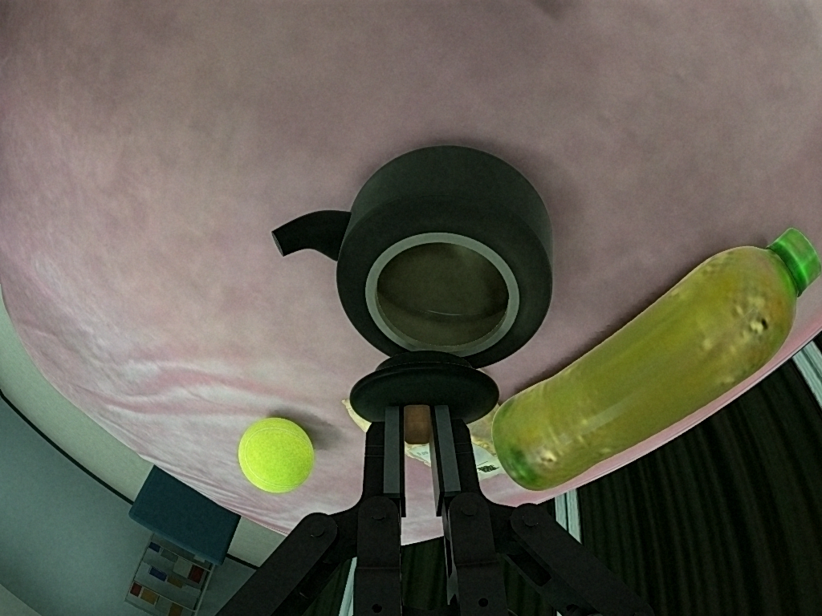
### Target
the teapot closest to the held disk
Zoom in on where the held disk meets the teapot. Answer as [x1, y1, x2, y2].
[270, 230, 610, 570]
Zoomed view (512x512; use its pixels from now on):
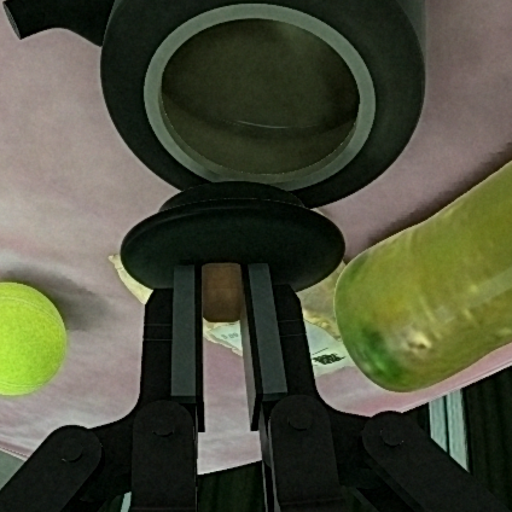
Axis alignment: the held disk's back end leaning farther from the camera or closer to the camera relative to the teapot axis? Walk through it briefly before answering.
If it were straight, the held disk would be seen about 49° from end-on
It's seen about 61° from end-on
Its back end leans 61 - 49 = 12° farther from the camera, so its leading end points closer to the camera
Answer: Farther
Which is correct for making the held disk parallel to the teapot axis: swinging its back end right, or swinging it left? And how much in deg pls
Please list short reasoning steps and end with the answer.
Leading end at [231, 221]
20 mm back along its center line: [233, 287]
If it were straight, that would be at [222, 278]
The difference has a component of 13.2 px right
At about 3.89 px/mm, that's 13.2 / 3.89 = 3.4 mm
Its back end leans asin(3.4 / 20) = 10° that way, so its leading end points left
Answer: Left, 10°
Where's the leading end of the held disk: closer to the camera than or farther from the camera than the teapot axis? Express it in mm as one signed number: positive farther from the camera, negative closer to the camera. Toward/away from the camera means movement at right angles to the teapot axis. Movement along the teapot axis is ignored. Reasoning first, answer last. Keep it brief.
Leading end at [231, 221], teapot at [258, 109]
Gap along the axis ≈ 7.4 mm
Pushed straight in, it lands at [234, 202]
Its miss has a component of 94.7 px farther from the camera
Scale that way ≈ 2.78 px/mm
Offset = 94.7 / 2.78 = 34.1 mm
Answer: 34.1
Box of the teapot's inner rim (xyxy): [158, 19, 360, 183]
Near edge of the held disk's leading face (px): [240, 180]
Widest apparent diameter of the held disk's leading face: 150 px
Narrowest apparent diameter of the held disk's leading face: 73 px
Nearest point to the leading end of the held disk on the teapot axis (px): [255, 128]
